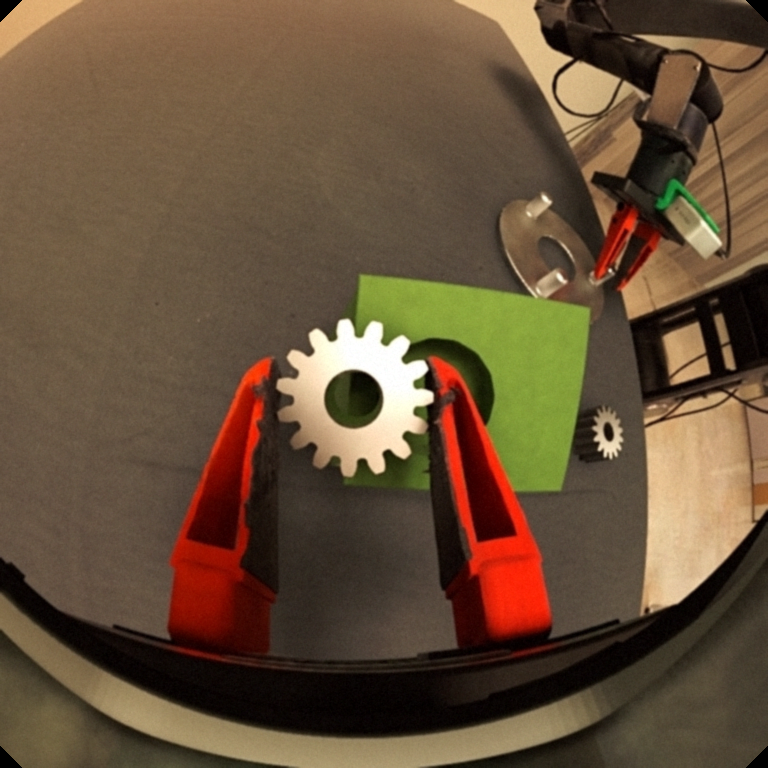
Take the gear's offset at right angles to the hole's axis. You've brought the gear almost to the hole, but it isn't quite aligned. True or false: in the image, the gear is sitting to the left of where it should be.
True
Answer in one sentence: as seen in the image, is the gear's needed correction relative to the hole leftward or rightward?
Its needed correction is rightward.
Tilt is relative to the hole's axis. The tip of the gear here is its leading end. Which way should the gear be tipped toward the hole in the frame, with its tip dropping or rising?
rising
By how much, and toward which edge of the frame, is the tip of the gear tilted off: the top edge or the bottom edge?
7.5° toward the bottom edge
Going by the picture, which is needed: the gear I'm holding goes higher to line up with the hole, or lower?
lower
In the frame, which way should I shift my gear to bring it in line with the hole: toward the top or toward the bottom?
bottom
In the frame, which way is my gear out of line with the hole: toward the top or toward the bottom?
top
